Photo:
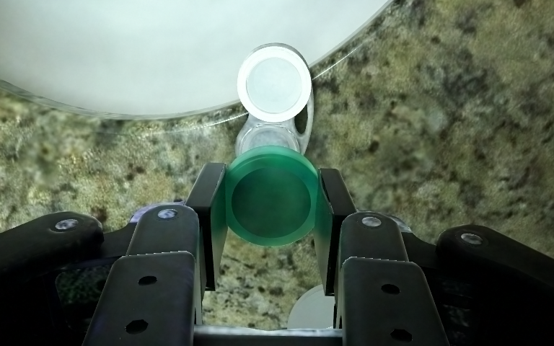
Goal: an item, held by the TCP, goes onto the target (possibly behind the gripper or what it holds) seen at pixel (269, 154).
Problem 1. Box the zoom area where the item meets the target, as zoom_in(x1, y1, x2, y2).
zoom_in(190, 40, 390, 240)
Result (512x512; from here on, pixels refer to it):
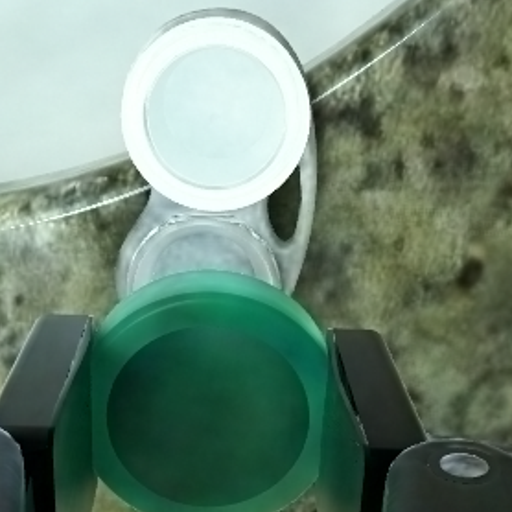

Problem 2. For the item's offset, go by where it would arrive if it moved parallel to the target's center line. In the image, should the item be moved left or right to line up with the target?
Left

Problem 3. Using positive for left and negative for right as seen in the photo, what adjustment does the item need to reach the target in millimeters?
+2.1 mm

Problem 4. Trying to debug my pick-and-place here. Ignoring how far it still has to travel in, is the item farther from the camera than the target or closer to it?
Closer

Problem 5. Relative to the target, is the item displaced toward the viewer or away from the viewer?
Toward the viewer
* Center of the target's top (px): (203, 294)
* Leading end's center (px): (208, 385)
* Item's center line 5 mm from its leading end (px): (208, 404)
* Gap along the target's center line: 55.8 mm
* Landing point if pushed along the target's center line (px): (218, 262)
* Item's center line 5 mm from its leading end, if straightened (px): (207, 401)
